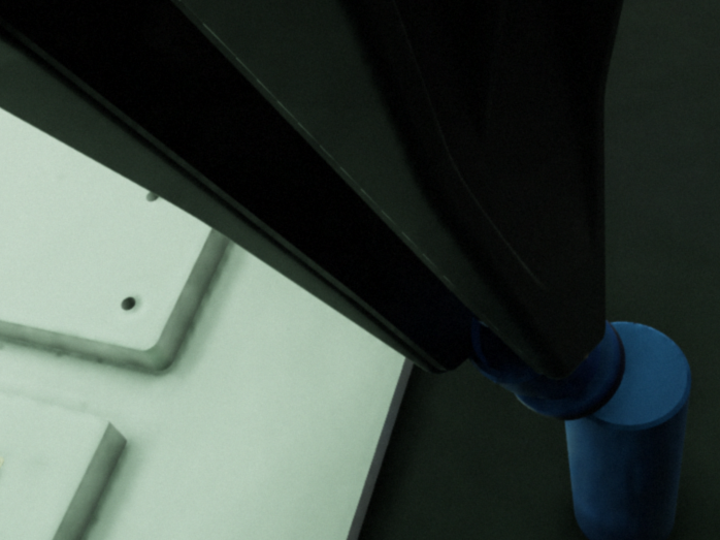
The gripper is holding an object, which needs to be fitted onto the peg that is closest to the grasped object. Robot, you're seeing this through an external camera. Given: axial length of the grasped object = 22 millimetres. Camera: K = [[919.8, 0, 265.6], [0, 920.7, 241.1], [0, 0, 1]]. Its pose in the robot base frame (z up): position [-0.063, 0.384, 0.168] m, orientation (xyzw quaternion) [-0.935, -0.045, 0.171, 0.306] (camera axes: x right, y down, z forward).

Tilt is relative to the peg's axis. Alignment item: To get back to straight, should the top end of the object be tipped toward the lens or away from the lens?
The top end should be tipped 10.8° away from the lens.
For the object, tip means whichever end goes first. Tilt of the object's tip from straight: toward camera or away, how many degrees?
Away, 10.8°
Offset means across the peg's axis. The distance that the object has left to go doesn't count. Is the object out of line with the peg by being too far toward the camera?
Yes
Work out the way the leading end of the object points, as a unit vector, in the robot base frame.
[0.36, 0.18, -0.92]
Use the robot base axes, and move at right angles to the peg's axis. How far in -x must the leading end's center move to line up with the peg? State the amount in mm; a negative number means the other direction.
-6.5
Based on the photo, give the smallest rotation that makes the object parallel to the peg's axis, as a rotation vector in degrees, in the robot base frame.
[-11, 21, 0]
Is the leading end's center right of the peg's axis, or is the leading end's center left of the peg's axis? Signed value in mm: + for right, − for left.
-6.5
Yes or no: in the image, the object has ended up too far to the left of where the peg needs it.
Yes
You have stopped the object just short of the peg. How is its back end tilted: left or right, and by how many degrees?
Left, 21.2°
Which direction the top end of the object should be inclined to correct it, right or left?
It should be inclined to the right.
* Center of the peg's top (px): (624, 372)
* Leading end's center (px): (569, 364)
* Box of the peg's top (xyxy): [560, 320, 691, 428]
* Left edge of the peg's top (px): (559, 371)
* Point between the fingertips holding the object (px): (517, 357)
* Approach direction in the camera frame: [0.29, 0.59, 0.75]
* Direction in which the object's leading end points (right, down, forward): [0.64, 0.38, 0.67]
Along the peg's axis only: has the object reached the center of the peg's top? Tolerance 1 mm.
No
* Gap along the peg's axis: 7.6 mm
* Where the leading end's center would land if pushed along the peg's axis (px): (571, 393)
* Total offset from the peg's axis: 7.3 mm
